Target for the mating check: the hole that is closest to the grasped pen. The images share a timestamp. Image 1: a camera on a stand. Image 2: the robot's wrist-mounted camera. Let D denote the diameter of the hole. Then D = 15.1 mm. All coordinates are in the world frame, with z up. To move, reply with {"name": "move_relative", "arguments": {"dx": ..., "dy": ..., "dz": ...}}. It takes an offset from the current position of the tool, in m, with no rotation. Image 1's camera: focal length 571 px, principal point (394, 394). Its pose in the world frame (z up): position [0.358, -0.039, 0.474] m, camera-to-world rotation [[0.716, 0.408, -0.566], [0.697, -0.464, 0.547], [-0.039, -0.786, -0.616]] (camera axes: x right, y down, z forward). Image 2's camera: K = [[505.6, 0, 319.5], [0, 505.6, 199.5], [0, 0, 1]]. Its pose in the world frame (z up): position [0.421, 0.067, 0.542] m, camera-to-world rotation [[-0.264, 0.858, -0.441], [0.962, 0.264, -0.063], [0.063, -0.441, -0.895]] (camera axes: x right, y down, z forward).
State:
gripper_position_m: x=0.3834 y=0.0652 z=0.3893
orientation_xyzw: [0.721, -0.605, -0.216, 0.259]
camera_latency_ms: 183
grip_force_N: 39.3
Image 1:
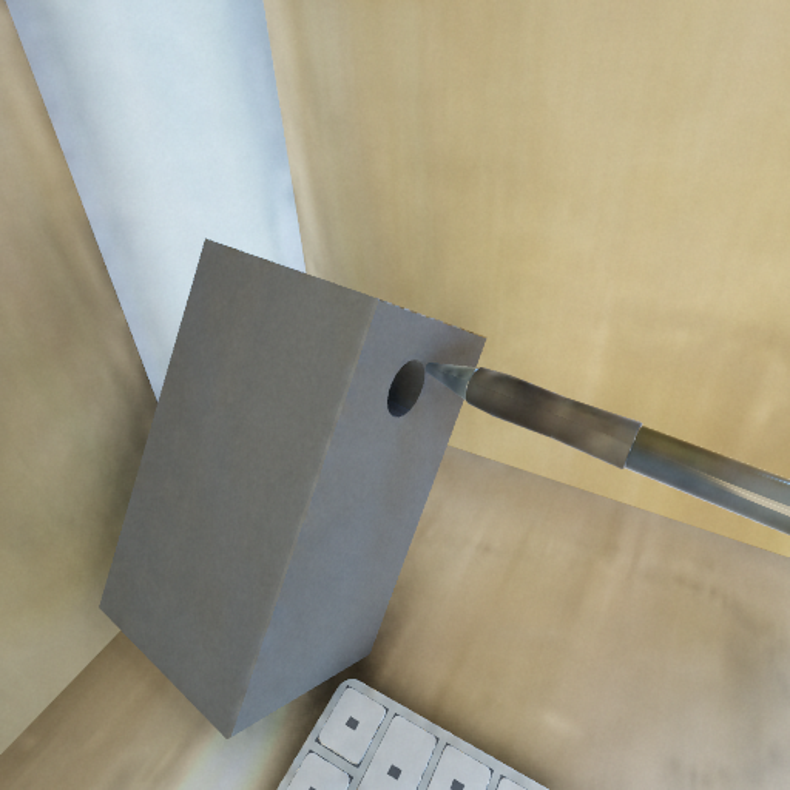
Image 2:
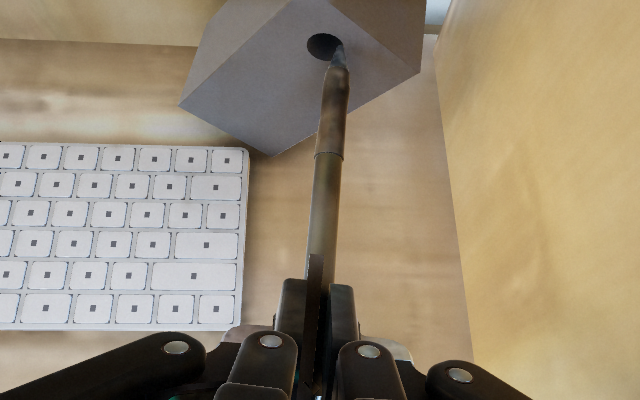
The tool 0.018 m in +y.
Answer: {"name": "move_relative", "arguments": {"dx": 0.0000, "dy": 0.0180, "dz": 0.0000}}
